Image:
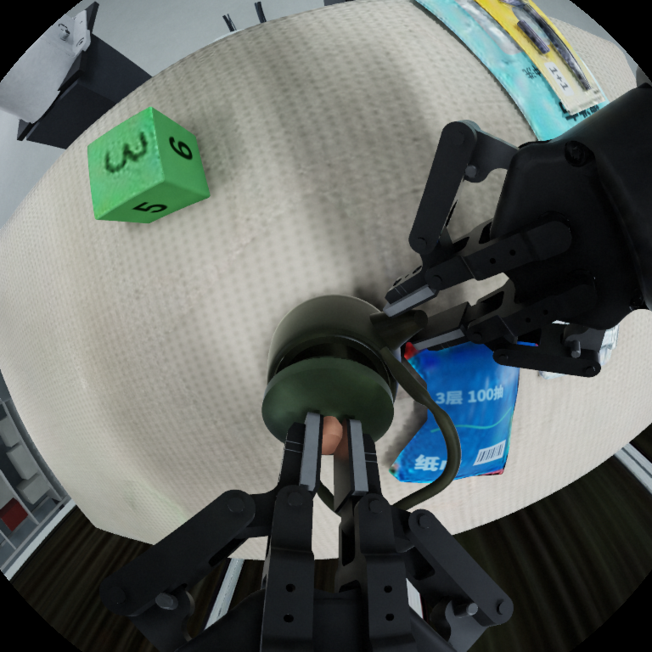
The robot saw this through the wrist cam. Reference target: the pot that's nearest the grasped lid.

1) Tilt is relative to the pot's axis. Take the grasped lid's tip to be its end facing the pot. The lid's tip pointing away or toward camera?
toward
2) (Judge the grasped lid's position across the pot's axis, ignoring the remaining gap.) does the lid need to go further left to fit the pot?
no
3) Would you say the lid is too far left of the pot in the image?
Yes
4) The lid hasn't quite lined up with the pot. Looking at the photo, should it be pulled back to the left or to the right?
It should be pulled back to the right.
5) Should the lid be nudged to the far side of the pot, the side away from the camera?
Yes
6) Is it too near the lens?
Yes
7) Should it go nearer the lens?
No
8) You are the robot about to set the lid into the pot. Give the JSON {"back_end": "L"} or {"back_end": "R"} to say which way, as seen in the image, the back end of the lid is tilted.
{"back_end": "R"}
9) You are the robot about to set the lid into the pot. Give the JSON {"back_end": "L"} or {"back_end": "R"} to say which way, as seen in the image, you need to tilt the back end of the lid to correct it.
{"back_end": "L"}
